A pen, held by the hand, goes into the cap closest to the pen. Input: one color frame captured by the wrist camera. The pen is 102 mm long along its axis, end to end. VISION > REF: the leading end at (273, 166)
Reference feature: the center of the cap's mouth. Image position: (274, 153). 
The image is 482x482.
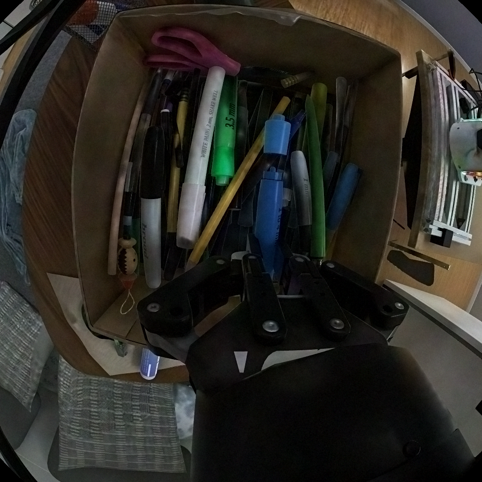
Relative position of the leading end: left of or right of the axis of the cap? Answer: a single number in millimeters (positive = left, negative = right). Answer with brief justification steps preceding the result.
Leading end at (273, 166), cap at (274, 153)
Gap along the axis ≈ 9.0 mm
Pushed straight in, it lands at (274, 154)
Its miss has a component of 0.4 px left
Scale that way ≈ 1.45 px/mm
Offset = 0.4 / 1.45 = 0.3 mm
=> 0.3

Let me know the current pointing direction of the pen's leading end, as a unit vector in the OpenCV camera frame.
[0.07, -0.95, -0.32]

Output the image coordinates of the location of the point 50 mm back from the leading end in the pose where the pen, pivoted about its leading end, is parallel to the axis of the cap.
(265, 234)

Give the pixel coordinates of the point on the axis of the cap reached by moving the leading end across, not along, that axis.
(273, 166)
